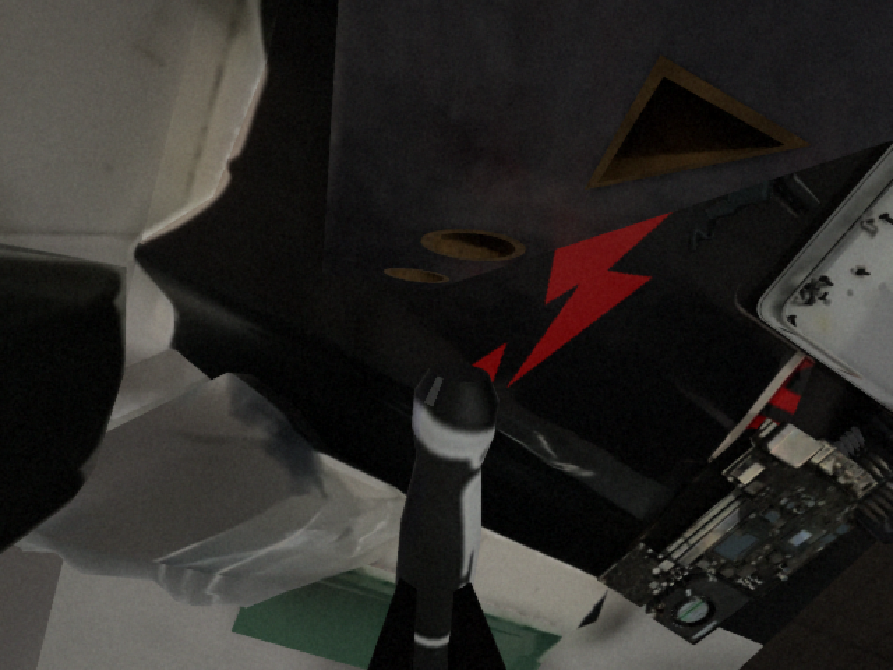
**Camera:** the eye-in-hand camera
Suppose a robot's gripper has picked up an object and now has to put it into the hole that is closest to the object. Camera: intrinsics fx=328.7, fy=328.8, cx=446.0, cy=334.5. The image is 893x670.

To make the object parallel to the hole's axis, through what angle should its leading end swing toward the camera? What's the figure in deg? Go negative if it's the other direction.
-12
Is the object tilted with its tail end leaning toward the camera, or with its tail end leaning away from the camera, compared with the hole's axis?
Away
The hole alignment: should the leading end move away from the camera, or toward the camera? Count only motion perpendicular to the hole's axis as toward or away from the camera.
Away
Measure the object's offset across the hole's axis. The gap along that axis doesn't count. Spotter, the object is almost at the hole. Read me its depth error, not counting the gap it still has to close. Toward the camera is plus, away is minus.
+9.1 mm
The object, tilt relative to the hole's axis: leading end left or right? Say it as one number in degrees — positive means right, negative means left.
1
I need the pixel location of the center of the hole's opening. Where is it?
x=472, y=247
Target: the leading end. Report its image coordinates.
x=459, y=371
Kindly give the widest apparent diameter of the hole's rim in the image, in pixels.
85 px
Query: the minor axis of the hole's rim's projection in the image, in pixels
25 px
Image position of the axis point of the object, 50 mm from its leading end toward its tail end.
x=437, y=552
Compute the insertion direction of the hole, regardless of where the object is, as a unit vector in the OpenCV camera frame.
[0.11, -0.99, 0.02]
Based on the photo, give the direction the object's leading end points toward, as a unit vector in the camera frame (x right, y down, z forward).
[0.11, -0.97, -0.20]
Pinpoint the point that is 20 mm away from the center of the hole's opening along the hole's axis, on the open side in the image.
x=464, y=323
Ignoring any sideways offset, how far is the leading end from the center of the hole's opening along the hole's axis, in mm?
31.8 mm
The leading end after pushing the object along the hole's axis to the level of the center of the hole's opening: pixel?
x=473, y=236
